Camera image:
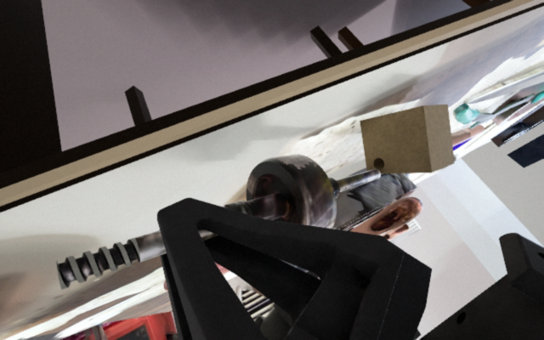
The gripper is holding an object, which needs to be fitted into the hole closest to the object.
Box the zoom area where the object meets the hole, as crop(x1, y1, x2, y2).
crop(330, 130, 430, 230)
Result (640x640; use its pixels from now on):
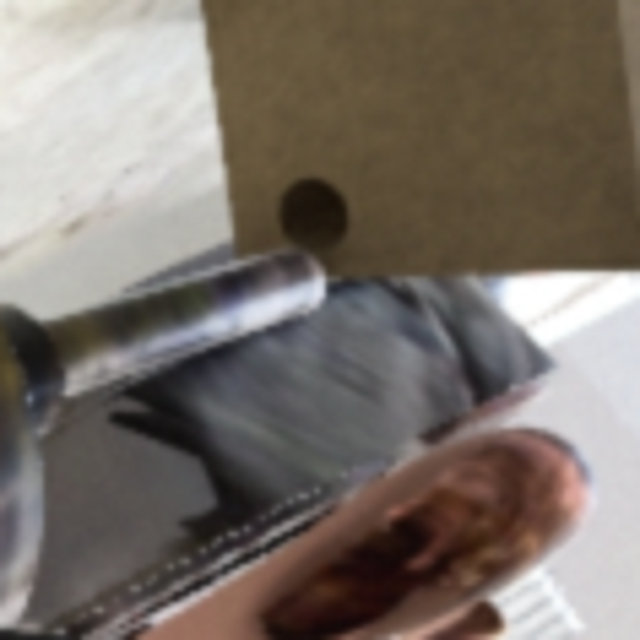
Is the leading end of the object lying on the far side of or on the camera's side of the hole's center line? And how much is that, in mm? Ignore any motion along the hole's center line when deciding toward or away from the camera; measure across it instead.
4.3 mm to the far side
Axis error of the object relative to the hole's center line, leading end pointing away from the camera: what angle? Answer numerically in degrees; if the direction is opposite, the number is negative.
5
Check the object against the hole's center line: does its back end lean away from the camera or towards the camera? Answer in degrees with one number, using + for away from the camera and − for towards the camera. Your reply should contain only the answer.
-5
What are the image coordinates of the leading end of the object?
[296, 279]
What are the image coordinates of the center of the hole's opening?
[313, 215]
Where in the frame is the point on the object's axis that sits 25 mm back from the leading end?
[183, 315]
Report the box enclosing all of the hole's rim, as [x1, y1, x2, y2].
[278, 178, 349, 252]
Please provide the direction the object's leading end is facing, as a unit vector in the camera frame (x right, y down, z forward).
[0.76, -0.15, 0.63]
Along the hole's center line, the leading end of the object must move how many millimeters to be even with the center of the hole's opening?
0.8 mm
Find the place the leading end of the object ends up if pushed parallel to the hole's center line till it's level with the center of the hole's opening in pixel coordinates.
[300, 278]
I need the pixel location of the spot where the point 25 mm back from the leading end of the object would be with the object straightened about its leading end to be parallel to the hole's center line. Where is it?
[165, 320]
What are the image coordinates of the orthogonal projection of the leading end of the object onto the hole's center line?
[309, 216]
